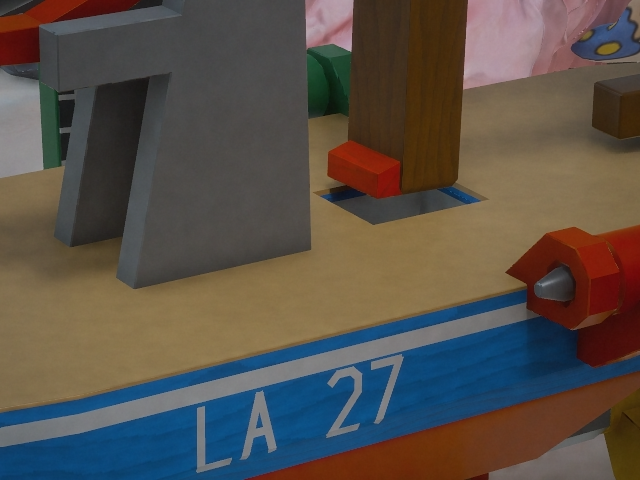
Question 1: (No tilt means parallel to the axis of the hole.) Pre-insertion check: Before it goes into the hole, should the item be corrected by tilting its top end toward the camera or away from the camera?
Its top end should be tilted 2.8° toward the camera.
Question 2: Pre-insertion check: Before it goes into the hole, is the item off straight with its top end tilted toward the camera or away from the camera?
Its top end is tilted 2.8° away from the camera.
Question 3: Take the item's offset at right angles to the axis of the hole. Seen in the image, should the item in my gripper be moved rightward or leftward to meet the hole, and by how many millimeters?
Rightward, 2 mm
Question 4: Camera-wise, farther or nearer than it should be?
Farther
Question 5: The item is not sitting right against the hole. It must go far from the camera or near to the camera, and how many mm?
Near to the camera, by 2 mm.
